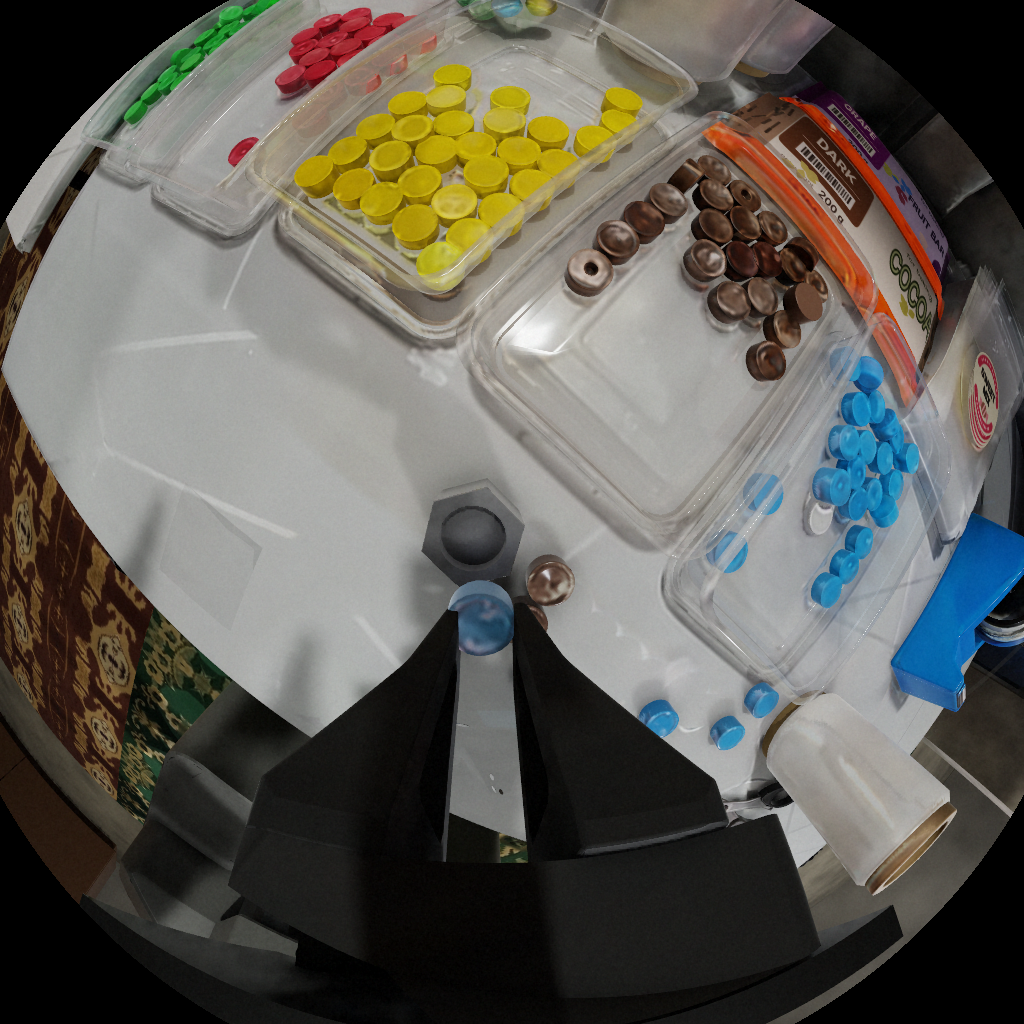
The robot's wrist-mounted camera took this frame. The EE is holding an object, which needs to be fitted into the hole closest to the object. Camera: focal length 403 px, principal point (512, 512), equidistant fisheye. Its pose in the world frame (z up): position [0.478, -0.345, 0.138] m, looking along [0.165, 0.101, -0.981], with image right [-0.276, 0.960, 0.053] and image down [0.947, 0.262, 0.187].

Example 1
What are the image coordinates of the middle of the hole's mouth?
(472, 539)
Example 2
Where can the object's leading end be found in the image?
(481, 609)
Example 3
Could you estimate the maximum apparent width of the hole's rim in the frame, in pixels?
68 px
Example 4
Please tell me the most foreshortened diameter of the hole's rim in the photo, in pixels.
65 px
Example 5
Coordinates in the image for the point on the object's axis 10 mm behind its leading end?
(480, 624)
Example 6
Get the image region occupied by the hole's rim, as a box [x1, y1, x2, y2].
[438, 505, 506, 571]
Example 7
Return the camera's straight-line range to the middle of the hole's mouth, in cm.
13.8 cm
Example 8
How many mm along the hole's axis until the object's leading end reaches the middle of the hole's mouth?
Can't tell exactly when looking along the axis: about 10 to 25 mm. A side view would settle it.
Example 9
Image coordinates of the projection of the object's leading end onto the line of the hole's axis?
(469, 558)
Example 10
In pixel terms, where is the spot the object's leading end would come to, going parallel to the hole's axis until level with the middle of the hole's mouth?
(482, 583)
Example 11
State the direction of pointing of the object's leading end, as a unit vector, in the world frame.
[0.00, 0.00, -1.00]
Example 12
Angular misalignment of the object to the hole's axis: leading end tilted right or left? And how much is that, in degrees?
0 deg
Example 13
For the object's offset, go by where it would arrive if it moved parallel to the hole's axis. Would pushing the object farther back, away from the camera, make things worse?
Yes
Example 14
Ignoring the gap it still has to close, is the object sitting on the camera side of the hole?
No
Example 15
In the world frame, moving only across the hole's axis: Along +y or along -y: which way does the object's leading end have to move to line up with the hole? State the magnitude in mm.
-y, 7.4 mm
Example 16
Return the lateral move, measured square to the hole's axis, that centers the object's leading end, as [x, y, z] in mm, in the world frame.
[-14.6, -7.4, 0.0]
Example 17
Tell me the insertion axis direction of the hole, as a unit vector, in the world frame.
[0.00, 0.00, -1.00]
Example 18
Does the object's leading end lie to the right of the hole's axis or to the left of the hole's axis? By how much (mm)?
right, 4.9 mm
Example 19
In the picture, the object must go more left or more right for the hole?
More left
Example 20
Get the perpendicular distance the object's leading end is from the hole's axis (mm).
16.3 mm
